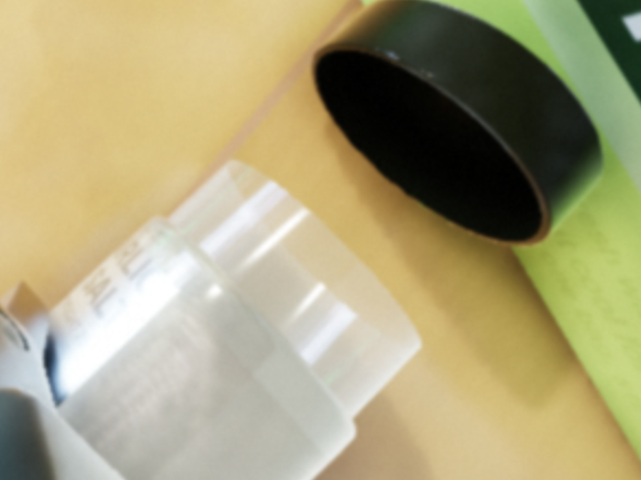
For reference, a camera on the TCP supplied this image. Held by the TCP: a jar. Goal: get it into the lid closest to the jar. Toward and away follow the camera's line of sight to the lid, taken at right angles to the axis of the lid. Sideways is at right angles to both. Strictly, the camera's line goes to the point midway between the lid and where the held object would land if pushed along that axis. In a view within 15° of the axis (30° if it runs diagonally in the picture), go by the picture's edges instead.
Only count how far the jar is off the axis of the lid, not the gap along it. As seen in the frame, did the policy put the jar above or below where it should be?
Below
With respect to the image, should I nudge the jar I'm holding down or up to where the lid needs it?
up
